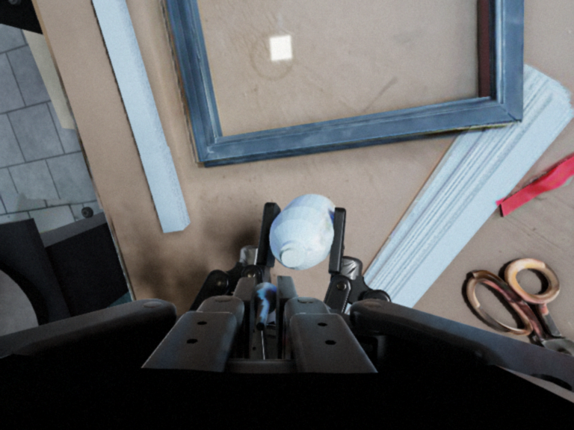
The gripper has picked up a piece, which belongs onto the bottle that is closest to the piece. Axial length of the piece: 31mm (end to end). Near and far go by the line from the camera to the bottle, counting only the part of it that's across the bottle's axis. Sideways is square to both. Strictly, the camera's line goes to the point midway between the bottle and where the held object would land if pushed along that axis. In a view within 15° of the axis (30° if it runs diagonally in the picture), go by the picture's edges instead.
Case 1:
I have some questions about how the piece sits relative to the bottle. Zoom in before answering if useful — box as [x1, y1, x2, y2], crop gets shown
[180, 210, 350, 380]
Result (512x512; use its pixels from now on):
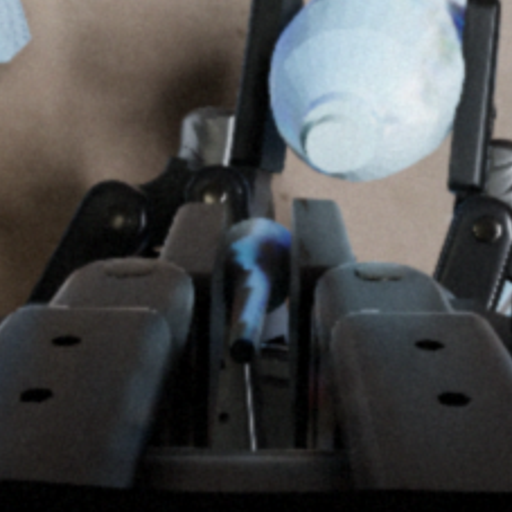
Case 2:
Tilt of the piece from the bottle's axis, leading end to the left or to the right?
Left
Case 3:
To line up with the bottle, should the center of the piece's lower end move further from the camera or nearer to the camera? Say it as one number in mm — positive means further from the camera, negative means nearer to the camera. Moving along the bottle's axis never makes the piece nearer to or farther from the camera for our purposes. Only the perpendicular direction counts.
-10
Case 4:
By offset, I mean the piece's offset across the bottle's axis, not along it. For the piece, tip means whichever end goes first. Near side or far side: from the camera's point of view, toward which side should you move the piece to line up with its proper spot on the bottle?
Near side
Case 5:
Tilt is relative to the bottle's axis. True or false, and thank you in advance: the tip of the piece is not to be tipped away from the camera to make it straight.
True
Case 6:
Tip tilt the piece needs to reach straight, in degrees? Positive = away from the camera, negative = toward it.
-17°
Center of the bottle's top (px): [332, 147]
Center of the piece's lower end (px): [257, 263]
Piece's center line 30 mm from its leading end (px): [241, 341]
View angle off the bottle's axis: 26°
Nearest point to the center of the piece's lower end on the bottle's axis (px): [297, 216]
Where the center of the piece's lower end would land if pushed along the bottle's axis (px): [297, 188]
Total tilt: 18°
